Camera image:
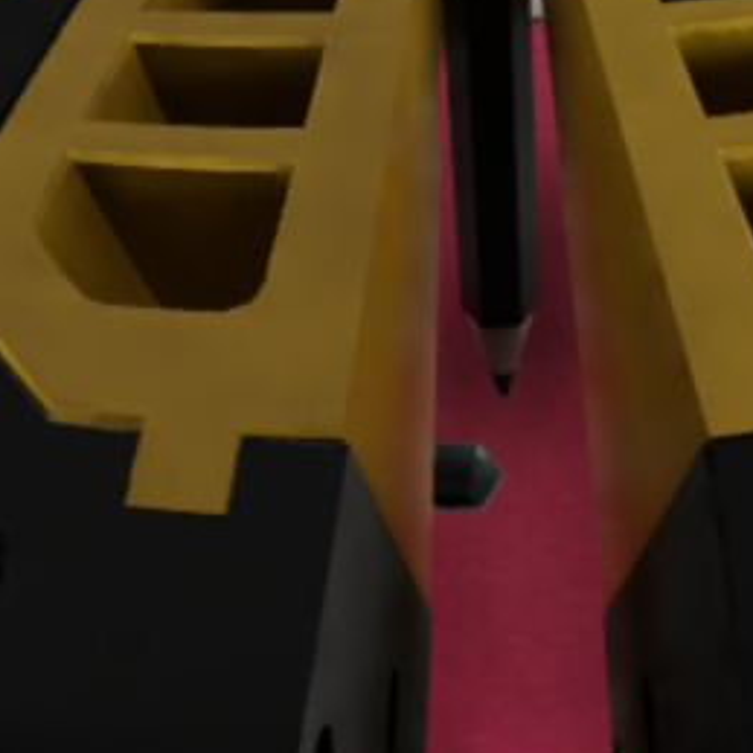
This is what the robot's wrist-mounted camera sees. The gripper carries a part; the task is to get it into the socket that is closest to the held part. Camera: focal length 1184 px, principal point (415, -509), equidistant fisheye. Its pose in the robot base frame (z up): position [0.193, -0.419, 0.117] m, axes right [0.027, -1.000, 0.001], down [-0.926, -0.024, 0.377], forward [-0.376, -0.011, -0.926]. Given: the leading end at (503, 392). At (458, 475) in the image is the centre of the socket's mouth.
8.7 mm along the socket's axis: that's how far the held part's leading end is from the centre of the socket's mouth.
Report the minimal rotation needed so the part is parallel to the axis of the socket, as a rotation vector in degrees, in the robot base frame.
[0, -19, -5]

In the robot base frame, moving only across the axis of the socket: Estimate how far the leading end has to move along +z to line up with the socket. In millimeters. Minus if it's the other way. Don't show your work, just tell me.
6.4

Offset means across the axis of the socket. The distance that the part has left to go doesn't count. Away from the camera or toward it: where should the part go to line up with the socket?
Toward it

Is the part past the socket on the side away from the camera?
Yes

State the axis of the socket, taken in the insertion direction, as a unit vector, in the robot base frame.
[-1.00, 0.00, 0.00]

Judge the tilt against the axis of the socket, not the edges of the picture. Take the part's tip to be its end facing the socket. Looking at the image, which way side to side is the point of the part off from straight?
Right

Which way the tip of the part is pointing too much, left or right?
It points too much to the right.

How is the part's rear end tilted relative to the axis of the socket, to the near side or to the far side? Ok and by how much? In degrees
far side, 18.0°

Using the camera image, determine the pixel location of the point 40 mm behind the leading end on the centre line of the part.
(490, 81)

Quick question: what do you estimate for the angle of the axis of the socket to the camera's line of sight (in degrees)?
20.5°

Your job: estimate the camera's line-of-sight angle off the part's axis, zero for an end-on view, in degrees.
43.3°

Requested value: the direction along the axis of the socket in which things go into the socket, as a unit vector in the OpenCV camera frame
[-0.03, 0.93, 0.38]

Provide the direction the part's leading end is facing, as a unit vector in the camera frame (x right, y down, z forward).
[0.06, 1.00, 0.05]

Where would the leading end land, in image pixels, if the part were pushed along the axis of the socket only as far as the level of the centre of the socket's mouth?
(496, 423)

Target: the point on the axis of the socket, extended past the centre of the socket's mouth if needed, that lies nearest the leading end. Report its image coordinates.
(462, 447)
